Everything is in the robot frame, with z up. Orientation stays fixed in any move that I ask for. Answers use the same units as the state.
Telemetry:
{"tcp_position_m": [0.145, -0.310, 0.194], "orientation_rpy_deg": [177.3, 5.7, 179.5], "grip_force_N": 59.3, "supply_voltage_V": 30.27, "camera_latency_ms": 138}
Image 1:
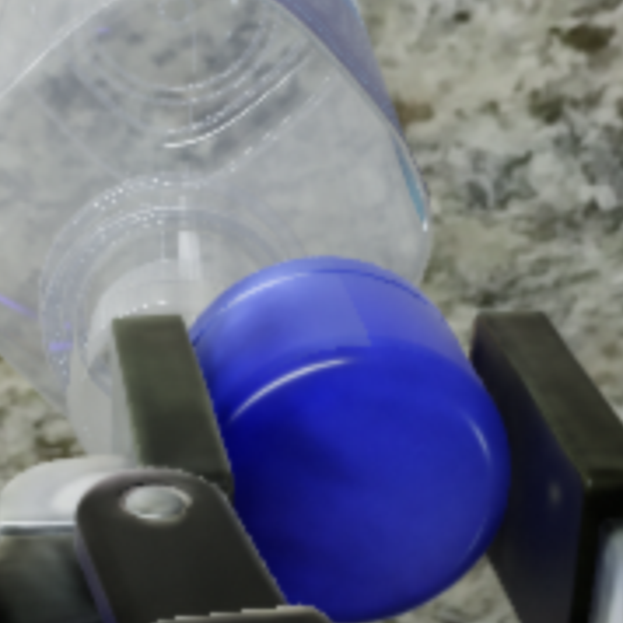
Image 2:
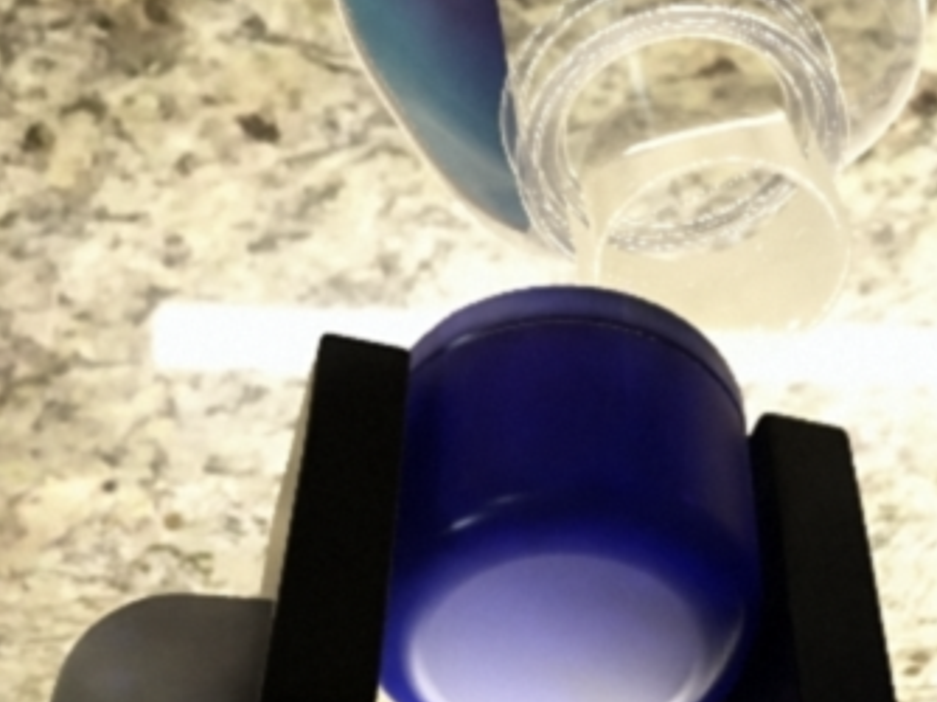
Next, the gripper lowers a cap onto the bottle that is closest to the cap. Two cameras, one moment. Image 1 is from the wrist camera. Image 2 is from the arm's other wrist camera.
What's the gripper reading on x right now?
0.145 m
